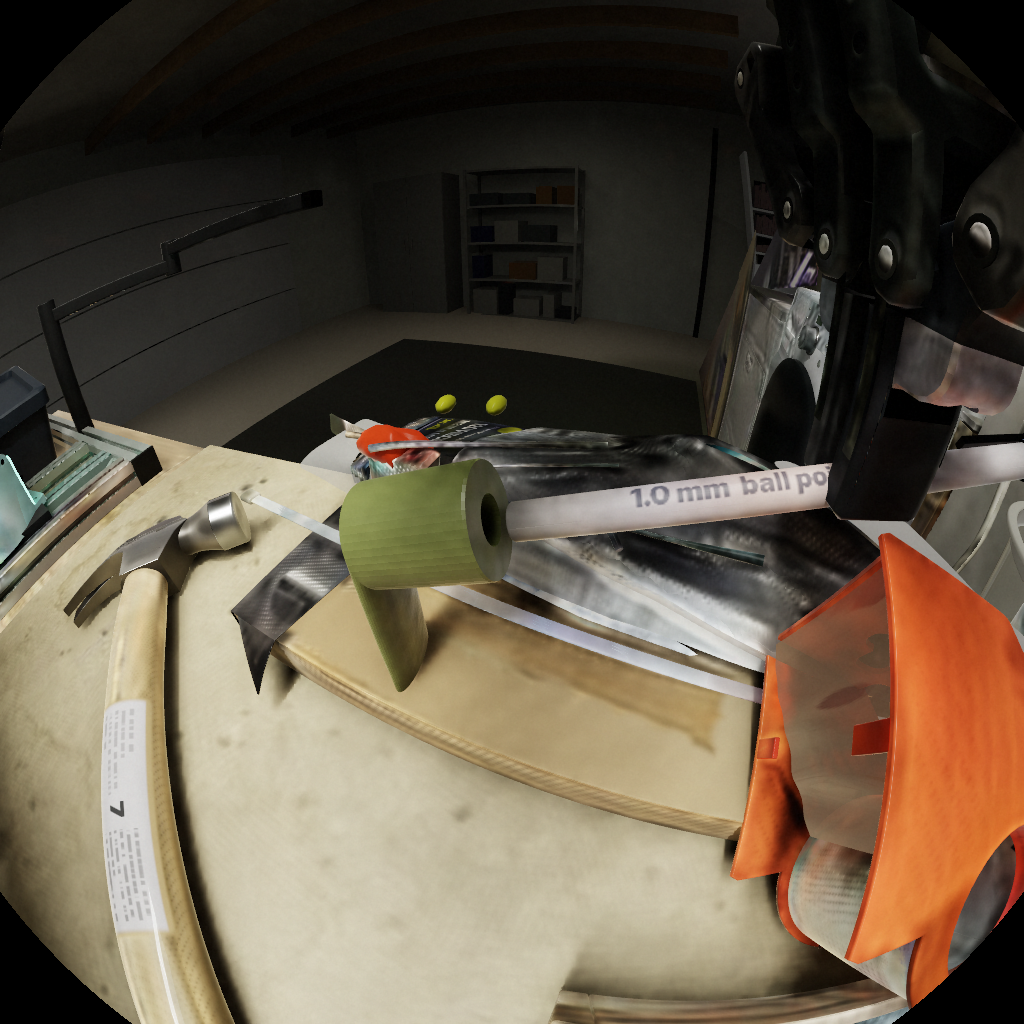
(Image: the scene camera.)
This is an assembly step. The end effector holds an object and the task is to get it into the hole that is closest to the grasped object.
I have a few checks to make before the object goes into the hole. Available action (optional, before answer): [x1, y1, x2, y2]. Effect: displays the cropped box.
[460, 440, 630, 610]
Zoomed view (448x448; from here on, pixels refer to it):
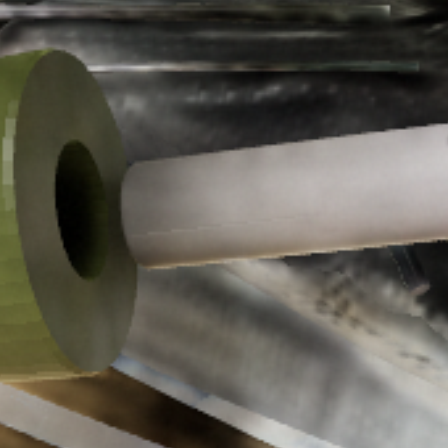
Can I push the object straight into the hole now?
No. Move the object 0.9 mm up in the image and 8.6 mm toward the camera. Then push it straight in.
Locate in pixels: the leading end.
(137, 216)
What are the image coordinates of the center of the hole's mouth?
(83, 210)
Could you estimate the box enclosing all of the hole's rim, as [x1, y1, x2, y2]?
[54, 140, 108, 280]
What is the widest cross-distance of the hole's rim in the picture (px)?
142
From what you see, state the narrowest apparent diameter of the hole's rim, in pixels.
51
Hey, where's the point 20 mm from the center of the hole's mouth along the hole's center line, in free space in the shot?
(369, 173)
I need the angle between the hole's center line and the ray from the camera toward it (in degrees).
69
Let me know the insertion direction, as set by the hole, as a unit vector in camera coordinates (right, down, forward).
[-0.94, 0.13, 0.31]
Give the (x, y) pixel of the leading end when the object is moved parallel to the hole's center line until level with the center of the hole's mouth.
(124, 217)
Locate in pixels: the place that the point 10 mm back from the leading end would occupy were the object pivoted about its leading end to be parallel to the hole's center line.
(265, 200)
